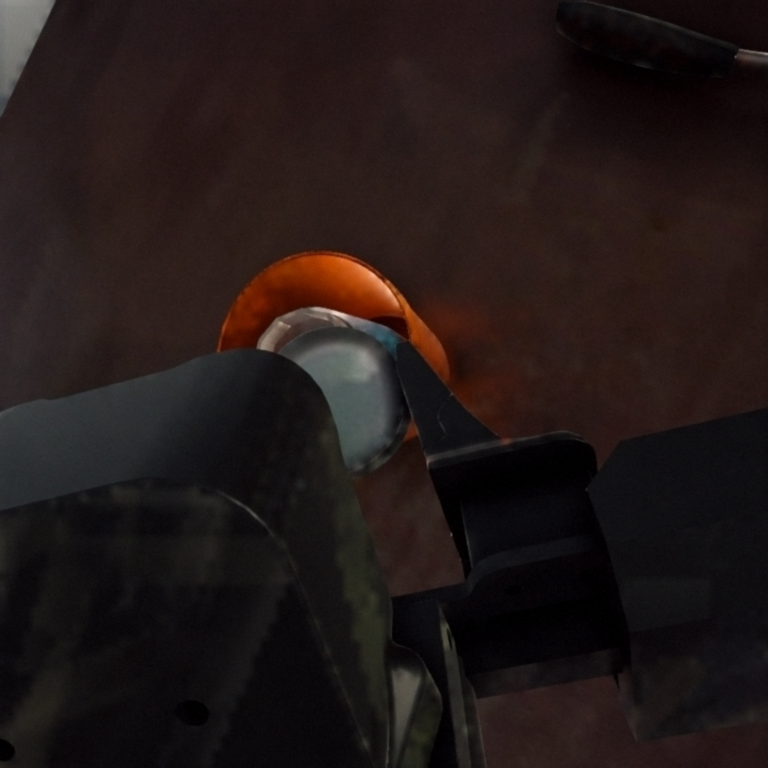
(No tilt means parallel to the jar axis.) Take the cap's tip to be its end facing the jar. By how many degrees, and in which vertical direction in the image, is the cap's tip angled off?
11° down
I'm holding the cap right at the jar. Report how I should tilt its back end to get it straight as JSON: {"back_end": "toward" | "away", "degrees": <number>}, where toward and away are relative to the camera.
{"back_end": "away", "degrees": 6}
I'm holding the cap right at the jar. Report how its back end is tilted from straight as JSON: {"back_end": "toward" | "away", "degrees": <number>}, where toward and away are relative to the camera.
{"back_end": "toward", "degrees": 6}
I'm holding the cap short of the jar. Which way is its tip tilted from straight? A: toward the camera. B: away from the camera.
B
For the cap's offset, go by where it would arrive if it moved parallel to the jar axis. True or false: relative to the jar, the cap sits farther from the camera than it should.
False
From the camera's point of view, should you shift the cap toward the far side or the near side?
The far side
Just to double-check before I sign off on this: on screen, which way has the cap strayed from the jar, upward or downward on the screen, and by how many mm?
Downward, 10.6 mm
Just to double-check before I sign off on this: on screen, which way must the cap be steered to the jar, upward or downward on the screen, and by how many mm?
Upward, 10.6 mm
